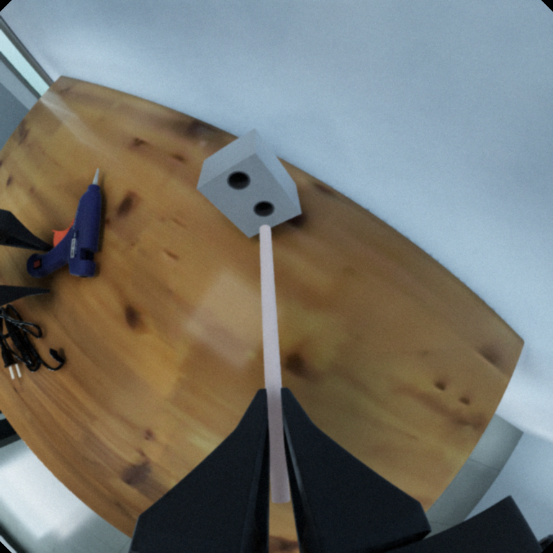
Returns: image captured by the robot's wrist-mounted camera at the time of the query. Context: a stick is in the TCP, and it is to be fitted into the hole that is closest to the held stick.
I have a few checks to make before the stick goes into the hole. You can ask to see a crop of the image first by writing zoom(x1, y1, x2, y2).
zoom(230, 160, 330, 260)
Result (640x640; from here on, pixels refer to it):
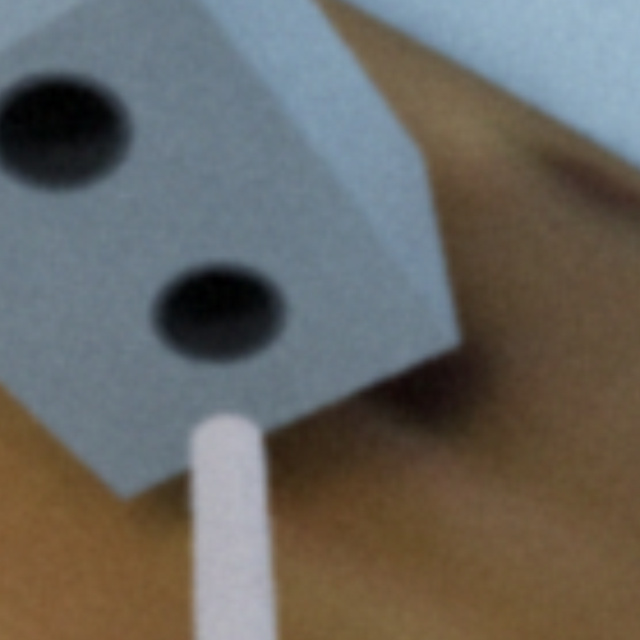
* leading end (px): (226, 438)
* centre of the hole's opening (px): (219, 314)
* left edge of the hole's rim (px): (161, 317)
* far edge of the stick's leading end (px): (228, 464)
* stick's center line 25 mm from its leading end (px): (235, 622)
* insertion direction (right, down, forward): [-0.07, -0.83, 0.56]
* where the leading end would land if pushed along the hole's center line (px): (217, 264)
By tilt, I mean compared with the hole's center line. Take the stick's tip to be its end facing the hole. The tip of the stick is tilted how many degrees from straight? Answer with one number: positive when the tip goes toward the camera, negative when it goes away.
-4°
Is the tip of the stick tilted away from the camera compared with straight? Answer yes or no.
yes
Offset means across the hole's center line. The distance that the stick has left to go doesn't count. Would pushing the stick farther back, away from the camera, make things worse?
No
